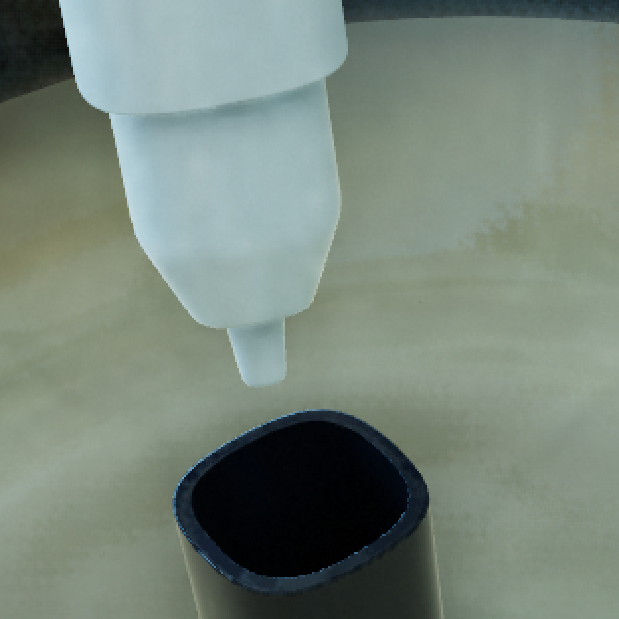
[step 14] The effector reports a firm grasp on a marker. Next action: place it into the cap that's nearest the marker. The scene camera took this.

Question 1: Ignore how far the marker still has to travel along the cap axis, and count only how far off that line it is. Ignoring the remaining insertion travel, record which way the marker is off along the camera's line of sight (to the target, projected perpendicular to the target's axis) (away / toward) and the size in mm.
Away, 4 mm

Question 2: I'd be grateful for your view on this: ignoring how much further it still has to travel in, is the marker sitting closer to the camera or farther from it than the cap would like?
farther

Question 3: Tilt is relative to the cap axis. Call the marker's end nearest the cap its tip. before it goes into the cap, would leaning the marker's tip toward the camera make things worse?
yes

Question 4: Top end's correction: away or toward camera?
toward

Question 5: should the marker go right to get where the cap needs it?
yes

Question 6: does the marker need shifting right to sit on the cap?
yes

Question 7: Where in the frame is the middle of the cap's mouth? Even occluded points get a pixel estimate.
(299, 497)

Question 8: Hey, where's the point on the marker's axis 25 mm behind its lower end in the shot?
(210, 60)

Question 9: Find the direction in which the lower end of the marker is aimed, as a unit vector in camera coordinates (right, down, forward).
[0.11, 0.83, 0.55]

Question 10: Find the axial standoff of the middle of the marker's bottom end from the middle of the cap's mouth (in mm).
8 mm

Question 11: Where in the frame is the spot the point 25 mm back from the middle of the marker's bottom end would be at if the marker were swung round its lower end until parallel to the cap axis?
(214, 96)

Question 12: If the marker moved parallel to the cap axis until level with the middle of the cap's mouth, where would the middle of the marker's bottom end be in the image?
(279, 463)

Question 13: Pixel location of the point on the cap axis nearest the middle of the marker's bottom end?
(286, 416)
